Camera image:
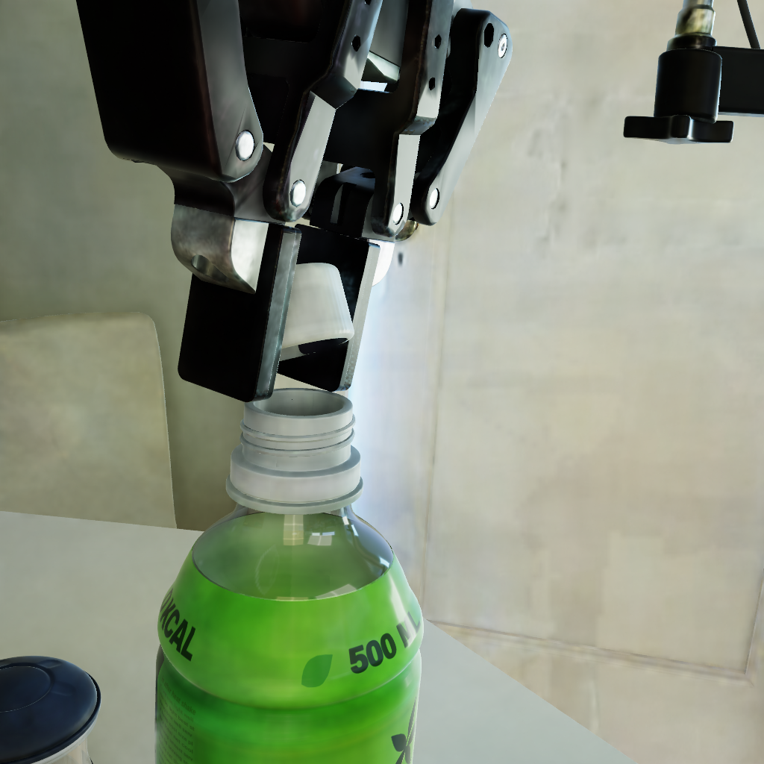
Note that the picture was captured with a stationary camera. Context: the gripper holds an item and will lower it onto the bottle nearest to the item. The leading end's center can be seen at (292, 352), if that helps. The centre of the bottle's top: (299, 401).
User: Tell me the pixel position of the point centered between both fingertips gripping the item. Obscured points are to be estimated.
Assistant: (268, 384)
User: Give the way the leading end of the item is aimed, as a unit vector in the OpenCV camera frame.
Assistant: [0.24, 0.97, -0.04]
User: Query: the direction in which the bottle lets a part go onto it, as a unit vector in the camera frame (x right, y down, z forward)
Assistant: [-0.05, 0.96, 0.26]
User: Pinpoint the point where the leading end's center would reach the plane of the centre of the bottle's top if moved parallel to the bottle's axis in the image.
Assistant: (291, 400)
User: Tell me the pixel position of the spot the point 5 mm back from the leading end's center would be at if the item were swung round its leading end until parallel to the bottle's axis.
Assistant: (293, 331)
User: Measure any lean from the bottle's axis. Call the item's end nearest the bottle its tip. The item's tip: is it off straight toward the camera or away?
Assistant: Toward, by 19.2°.
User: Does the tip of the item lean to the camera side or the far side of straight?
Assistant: It leans to the camera side, by 19.2°.
